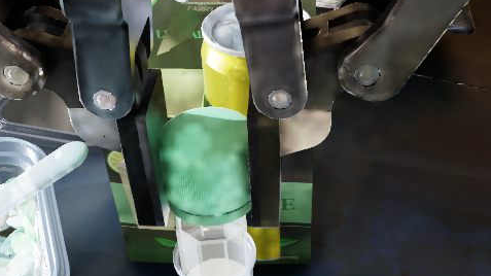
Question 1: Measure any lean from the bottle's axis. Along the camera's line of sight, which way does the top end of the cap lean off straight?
Away from the camera

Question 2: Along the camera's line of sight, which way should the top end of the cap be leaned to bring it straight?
Toward the camera

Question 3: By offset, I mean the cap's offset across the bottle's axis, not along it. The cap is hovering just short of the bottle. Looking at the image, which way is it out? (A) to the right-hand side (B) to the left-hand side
A

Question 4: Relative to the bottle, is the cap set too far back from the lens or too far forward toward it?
Too far back from the lens, 2.8 mm.

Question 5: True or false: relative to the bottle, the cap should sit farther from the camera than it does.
False
